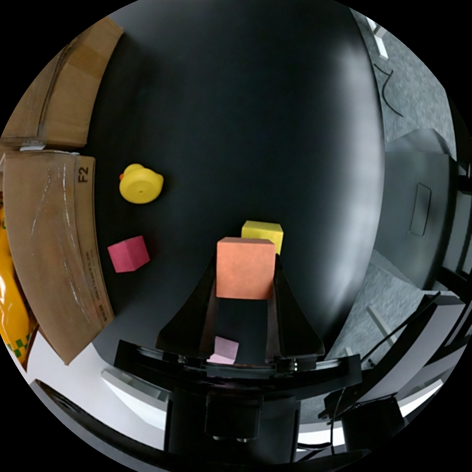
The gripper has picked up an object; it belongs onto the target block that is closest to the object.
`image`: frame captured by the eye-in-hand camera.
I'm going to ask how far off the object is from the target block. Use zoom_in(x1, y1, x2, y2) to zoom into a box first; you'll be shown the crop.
zoom_in(160, 200, 290, 330)
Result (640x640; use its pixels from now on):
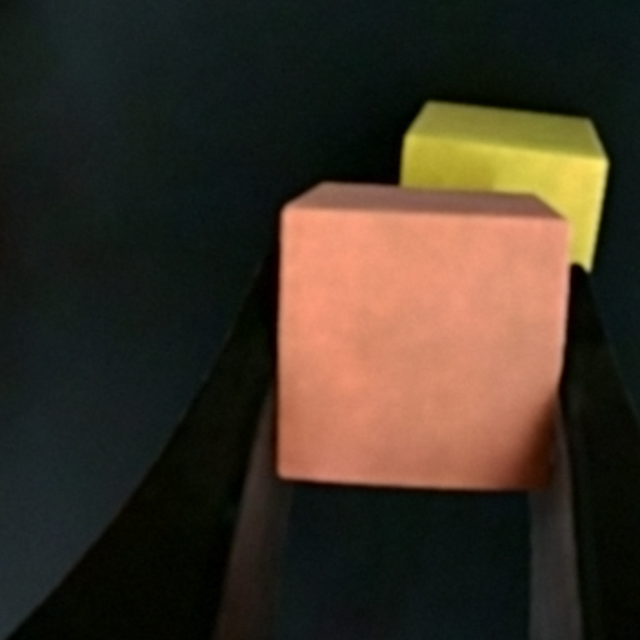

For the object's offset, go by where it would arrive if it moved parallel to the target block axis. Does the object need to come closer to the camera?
Yes.

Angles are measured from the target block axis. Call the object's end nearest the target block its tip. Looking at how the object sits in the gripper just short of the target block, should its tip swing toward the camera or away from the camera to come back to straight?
Its tip should swing 11° toward the camera.

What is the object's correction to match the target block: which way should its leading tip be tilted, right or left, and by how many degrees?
Right, 4 degrees

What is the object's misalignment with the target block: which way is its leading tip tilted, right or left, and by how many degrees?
Left, 4 degrees

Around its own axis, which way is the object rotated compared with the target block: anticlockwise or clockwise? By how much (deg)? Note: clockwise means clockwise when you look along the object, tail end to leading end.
Anticlockwise, 4°

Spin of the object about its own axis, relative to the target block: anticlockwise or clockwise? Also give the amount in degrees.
Anticlockwise, 4°

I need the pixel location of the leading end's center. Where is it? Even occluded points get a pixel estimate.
[423, 296]

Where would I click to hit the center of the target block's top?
[492, 242]

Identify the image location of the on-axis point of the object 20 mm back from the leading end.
[422, 327]

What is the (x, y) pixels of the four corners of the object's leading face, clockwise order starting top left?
[318, 182], [538, 192], [523, 403], [313, 393]

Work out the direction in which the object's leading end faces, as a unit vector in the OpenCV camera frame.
[0.06, -0.08, 1.00]

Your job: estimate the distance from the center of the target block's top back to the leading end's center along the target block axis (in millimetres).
13.7 mm

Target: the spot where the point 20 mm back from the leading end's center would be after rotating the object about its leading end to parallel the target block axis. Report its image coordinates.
[407, 350]

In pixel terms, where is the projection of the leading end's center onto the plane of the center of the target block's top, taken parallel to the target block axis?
[432, 267]
